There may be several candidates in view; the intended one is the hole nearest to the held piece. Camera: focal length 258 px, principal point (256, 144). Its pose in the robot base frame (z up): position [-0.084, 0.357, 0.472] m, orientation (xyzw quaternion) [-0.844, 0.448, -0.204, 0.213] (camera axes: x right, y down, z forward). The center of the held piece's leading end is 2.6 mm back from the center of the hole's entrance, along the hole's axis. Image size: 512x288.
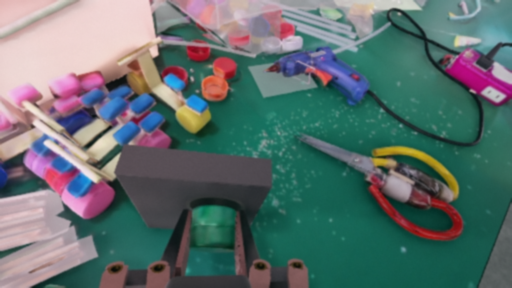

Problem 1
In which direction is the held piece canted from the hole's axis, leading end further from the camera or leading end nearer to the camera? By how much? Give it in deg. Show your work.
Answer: If it were straight, the held piece would be seen about 71° from end-on
It's seen about 76° from end-on
Its tail end leans 76 - 71 = 5° further from the camera, so its leading end points nearer to the camera
Final answer: 5° nearer
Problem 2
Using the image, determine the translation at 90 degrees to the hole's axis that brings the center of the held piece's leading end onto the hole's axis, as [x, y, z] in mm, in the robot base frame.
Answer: [0.2, -0.3, 0.0]
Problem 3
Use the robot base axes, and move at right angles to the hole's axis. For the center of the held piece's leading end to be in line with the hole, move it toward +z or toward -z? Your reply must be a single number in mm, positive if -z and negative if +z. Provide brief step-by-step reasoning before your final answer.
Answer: Move to the right ≈ 0.4 mm, along [0.51, -0.86, -0.01]
Move further from the camera ≈ 0.0 mm, along [-0.01, 0.01, -1.00]
z: 0.4 × -0.01 + 0.0 × -1.0 = 0.0 mm
Final answer: 0.0
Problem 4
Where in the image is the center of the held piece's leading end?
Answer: (215, 210)
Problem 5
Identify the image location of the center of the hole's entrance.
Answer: (215, 207)
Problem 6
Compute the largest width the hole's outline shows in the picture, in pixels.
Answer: 52
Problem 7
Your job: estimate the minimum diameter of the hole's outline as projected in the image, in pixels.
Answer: 17
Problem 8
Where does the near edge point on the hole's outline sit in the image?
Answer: (216, 197)
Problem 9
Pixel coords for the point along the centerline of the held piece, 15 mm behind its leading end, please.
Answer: (212, 232)
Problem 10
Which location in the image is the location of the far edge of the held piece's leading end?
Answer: (214, 215)
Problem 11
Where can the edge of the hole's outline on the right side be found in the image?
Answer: (241, 208)
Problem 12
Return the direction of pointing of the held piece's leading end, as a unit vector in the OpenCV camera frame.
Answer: [0.02, -0.87, 0.49]
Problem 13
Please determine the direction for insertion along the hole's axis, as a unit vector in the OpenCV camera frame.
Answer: [0.02, -0.83, 0.55]
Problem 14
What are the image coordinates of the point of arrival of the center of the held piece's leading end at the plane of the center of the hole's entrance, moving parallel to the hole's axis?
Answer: (215, 207)
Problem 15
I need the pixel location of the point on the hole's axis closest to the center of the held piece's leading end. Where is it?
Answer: (215, 210)
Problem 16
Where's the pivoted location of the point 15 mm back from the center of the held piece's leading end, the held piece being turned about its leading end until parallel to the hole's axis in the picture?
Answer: (212, 231)
